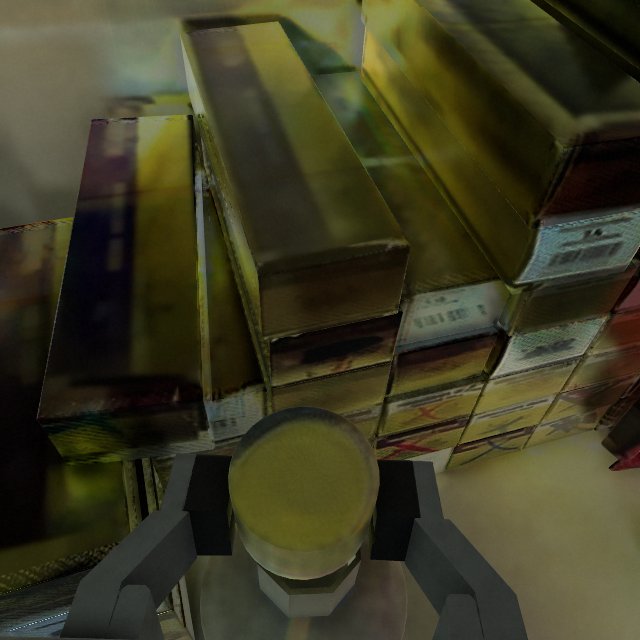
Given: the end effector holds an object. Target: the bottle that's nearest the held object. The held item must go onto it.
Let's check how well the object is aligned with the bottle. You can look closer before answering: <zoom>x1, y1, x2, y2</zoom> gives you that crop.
<zoom>170, 360, 450, 640</zoom>
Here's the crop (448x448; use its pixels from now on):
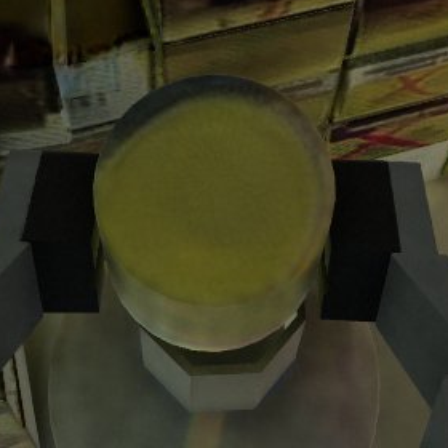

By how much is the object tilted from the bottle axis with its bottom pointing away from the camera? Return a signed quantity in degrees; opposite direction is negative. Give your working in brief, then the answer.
Bottom at [212, 240]
20 mm back along its center line: [214, 191]
If it were straight, that would be at [215, 183]
The difference has a component of 7.8 px nearer to the camera
At about 6.59 px/mm, that's 7.8 / 6.59 = 1.2 mm
Its back end leans asin(1.2 / 20) = 3° that way, so its bottom points further from the camera
Answer: +3

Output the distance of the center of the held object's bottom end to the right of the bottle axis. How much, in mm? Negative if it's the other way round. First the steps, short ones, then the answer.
Bottom at [212, 240], bottle at [221, 287]
Gap along the axis ≈ 7.2 mm
Pushed straight on, it lands at [211, 257]
Its miss has a component of 11.4 px to the left
Scale that way ≈ 6.13 px/mm
Offset = 11.4 / 6.13 = 1.9 mm
Answer: -1.9

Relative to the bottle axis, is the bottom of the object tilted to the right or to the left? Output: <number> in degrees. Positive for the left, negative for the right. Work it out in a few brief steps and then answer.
Bottom at [212, 240]
20 mm back along its center line: [214, 191]
If it were straight, that would be at [215, 183]
The difference has a component of 1.0 px to the left
At about 7.04 px/mm, that's 1.0 / 7.04 = 0.1 mm
Its back end leans asin(0.1 / 20) = 0° that way
Answer: 0

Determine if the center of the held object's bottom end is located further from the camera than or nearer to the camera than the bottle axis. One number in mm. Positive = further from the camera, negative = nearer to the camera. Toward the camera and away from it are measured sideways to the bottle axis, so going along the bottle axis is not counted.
+4.8
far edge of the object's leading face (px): [219, 141]
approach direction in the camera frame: [-0.04, 0.66, 0.75]
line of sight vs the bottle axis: 20°
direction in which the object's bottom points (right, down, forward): [-0.03, 0.61, 0.79]
